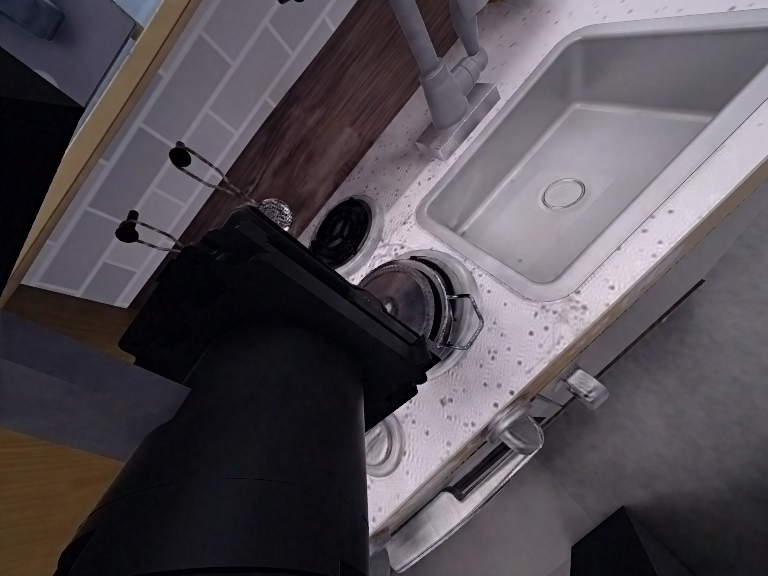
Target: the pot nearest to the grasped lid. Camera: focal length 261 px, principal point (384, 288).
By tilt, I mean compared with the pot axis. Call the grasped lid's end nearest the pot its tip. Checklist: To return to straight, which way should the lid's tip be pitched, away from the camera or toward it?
The tip should be pitched 5° away from the camera.

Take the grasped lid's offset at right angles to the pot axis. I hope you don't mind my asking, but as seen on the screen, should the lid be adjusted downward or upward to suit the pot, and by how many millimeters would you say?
Upward, 4.6 mm

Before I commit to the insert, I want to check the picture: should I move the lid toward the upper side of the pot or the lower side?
Move it toward the upper side in the picture.
